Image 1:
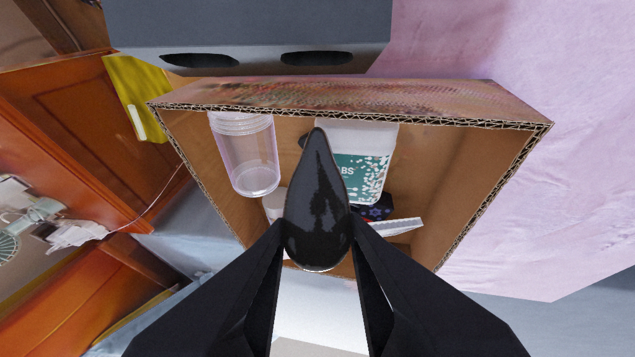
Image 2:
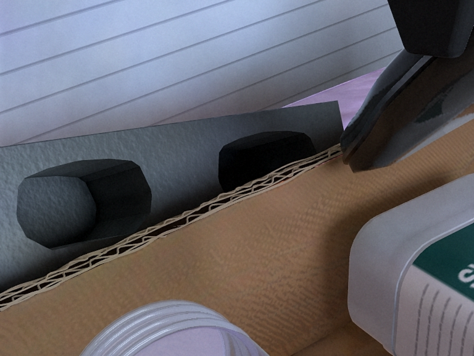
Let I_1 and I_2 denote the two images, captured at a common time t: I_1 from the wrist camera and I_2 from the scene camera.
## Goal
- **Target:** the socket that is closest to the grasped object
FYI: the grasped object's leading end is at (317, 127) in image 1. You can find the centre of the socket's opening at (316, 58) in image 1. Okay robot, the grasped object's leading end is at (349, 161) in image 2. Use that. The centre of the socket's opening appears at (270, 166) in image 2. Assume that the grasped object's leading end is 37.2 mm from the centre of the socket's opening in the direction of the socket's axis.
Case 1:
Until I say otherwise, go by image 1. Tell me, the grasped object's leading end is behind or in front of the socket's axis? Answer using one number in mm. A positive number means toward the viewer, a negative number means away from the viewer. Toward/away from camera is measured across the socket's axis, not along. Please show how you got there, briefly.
Image 1: leading end at (317, 127), socket at (316, 58)
Image 2: leading end at (349, 161), socket at (270, 166)
Let g be the gap along the axis, d the offset away from image 1's camera, and s the offset to the right in image 1
s ≈ -0.3 mm
In image 1 it looks 36.4 mm out along the axis: 0.95 g + 0.32 d = 36.4
In image 2 it looks 3.6 mm across the axis (down is positive): 1.0 d + 0.05 s = 3.6
Solving: g = 37.1 mm, d = 3.6 mm
Answer: -3.6
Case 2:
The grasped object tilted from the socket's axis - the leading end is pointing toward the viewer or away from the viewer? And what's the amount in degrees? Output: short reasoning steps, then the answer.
If it were straight, the grasped object would be seen about 88° from end-on
It's seen about 70° from end-on
Its tail end leans 88 - 70 = 18° toward the viewer, so its leading end points away from the viewer
Answer: 18 deg away
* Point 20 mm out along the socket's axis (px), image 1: (317, 96)
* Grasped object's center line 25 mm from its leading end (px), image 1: (317, 166)
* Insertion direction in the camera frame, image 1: [-0.01, -0.97, -0.23]
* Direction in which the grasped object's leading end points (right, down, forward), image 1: [0.00, -1.00, 0.09]
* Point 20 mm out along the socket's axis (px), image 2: (309, 157)
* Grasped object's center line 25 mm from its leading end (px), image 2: (401, 118)
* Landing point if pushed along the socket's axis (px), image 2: (272, 178)
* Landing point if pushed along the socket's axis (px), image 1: (316, 61)
